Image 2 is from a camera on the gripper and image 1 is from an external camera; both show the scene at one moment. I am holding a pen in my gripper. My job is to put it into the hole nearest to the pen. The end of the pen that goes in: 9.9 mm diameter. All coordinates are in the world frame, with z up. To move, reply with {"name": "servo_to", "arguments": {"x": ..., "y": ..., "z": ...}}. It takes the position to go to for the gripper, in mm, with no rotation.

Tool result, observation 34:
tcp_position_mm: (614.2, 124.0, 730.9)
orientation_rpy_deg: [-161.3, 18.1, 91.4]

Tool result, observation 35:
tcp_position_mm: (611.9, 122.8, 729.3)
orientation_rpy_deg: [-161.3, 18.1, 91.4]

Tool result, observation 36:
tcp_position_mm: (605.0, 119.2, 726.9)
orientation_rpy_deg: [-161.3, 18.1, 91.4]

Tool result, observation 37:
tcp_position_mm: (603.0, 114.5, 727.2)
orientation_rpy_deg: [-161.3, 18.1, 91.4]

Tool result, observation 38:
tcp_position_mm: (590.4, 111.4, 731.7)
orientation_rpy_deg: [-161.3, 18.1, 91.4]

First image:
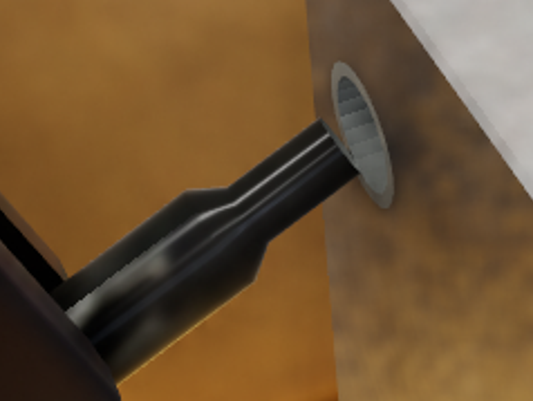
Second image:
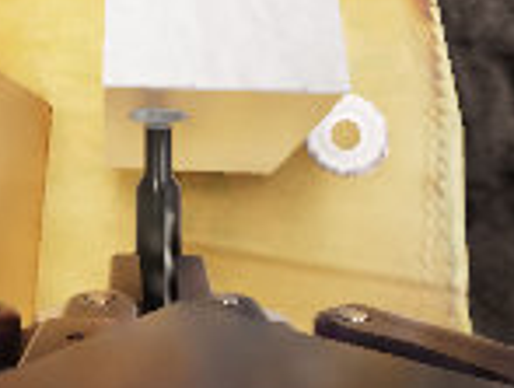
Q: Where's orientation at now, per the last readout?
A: [-161.3, 18.1, 91.4]
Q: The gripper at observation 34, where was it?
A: (614.2, 124.0, 730.9)
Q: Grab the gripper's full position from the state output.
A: (590.4, 111.4, 731.7)
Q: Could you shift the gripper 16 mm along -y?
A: {"name": "servo_to", "arguments": {"x": 590.4, "y": 95.4, "z": 731.7}}
